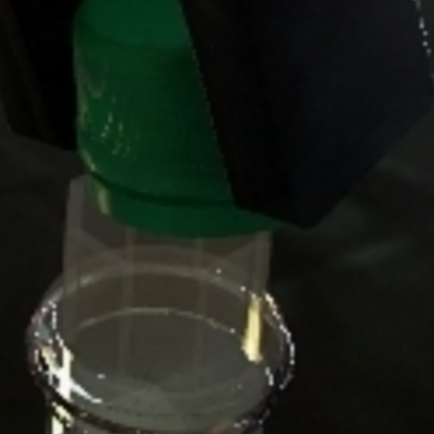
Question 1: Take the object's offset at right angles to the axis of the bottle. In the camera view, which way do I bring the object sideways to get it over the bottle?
To the left
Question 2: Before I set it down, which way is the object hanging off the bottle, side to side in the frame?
Right
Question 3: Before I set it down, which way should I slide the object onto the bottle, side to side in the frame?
Left
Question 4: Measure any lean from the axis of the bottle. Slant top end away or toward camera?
toward
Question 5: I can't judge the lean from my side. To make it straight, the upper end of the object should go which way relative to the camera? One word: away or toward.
toward
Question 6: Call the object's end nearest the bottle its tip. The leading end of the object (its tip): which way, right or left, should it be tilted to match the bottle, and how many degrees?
Left, 8°
